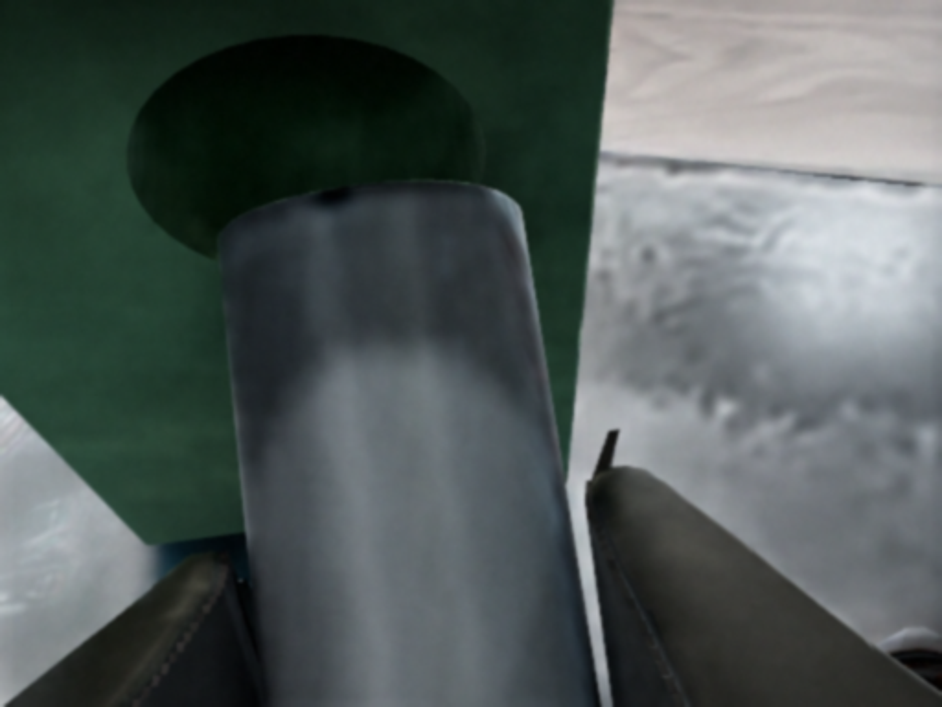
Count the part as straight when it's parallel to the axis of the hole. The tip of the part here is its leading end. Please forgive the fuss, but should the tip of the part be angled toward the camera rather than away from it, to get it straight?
No
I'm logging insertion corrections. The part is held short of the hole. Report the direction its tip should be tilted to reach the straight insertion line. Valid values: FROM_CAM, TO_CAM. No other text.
FROM_CAM
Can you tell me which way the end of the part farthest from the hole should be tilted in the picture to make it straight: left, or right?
Left
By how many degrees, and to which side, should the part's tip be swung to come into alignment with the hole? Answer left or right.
2.2 degrees, right
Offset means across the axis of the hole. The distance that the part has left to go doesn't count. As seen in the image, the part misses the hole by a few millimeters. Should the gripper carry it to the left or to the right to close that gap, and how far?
To the left, 4 mm
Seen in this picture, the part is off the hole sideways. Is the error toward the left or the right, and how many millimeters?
Toward the right, 4 mm
